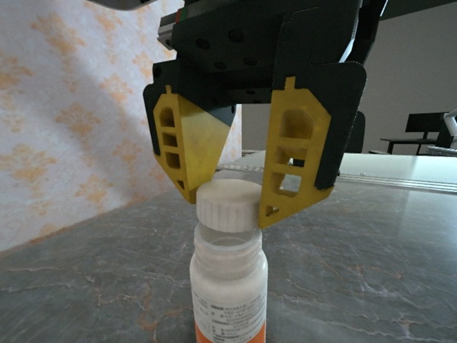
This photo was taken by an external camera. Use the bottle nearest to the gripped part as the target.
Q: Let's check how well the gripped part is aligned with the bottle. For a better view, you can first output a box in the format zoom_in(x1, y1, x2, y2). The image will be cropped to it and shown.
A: zoom_in(180, 150, 310, 280)
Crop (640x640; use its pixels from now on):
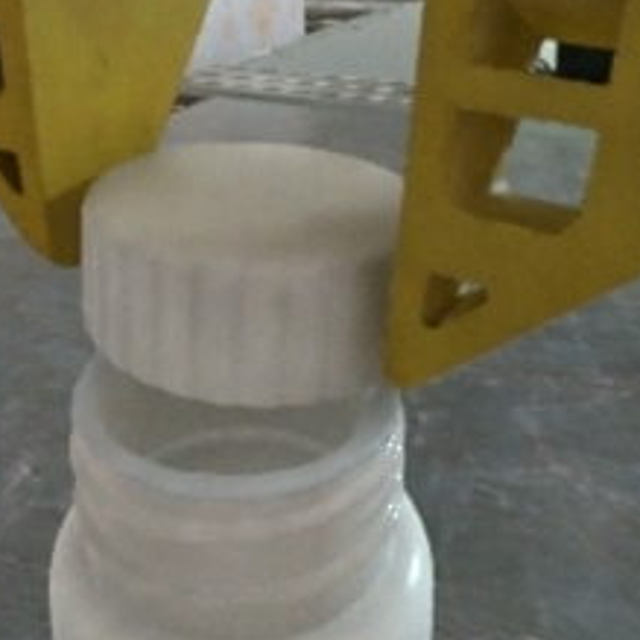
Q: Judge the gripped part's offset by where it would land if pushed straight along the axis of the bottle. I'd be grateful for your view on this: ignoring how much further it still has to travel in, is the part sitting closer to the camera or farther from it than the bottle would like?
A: farther
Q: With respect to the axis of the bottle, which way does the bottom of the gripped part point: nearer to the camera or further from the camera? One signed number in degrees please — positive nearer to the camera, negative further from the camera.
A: -1
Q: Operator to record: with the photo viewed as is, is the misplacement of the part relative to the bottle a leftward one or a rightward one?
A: Rightward
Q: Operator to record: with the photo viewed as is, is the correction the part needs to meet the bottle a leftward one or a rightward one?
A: Leftward
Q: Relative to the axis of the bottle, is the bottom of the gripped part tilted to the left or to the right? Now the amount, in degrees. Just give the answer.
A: left, 3°
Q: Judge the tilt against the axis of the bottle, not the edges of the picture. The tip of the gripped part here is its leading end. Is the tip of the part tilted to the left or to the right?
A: The tip is tilted to the left.
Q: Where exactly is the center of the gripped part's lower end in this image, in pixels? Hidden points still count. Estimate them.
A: [253, 303]
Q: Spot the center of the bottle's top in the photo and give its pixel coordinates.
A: [235, 379]
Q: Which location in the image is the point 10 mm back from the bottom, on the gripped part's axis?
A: [256, 229]
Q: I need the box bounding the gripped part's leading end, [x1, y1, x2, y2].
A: [84, 235, 424, 407]
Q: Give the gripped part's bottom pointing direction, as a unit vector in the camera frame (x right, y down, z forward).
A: [-0.03, 0.97, 0.26]
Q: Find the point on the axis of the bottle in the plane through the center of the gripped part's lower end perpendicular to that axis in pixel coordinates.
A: [234, 357]
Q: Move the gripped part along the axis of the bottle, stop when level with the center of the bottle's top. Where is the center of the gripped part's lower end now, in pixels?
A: [254, 323]
